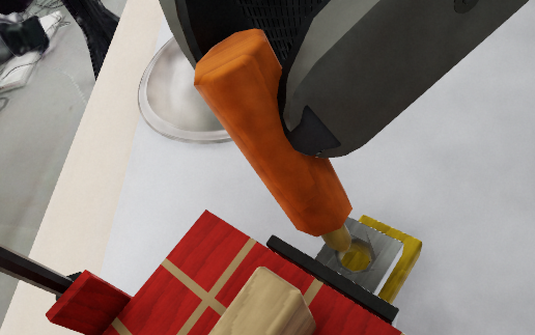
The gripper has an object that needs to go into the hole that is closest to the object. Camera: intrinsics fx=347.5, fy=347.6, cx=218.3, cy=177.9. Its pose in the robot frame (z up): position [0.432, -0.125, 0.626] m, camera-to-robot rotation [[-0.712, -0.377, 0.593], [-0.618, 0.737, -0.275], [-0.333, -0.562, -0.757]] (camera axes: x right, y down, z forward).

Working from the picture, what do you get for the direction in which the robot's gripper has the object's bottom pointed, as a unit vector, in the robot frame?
[-0.27, -0.01, -0.96]

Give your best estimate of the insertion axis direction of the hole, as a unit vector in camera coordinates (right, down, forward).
[0.33, 0.56, 0.76]

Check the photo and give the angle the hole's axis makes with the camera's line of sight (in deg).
23 deg

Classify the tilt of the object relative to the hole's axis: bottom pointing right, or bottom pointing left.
Right

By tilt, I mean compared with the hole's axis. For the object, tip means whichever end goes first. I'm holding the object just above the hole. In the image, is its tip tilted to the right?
Yes

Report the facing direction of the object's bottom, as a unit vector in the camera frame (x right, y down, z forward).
[0.52, 0.63, 0.57]

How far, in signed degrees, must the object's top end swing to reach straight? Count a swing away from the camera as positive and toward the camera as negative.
-9°

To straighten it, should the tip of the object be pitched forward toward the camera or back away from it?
The tip should be pitched back away from the camera.

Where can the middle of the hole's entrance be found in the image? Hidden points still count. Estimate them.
[354, 255]

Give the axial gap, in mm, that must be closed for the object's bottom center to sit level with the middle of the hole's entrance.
1.2 mm

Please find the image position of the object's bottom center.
[343, 247]

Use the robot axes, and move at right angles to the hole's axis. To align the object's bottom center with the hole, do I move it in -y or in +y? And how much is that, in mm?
0.0 mm

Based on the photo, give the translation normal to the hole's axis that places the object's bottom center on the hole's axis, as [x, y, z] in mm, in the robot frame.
[-3.0, 0.0, 0.0]

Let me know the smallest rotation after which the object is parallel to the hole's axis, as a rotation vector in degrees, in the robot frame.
[1, -16, 0]

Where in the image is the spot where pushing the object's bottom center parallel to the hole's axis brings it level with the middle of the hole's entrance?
[343, 249]

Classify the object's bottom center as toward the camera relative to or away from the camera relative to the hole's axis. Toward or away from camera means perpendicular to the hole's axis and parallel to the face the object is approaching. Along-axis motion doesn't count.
Away

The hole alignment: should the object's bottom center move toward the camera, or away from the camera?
Toward

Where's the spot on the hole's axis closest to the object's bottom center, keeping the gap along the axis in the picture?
[354, 253]

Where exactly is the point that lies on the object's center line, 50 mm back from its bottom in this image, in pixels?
[251, 96]

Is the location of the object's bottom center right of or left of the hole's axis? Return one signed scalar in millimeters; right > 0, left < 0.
-2.5
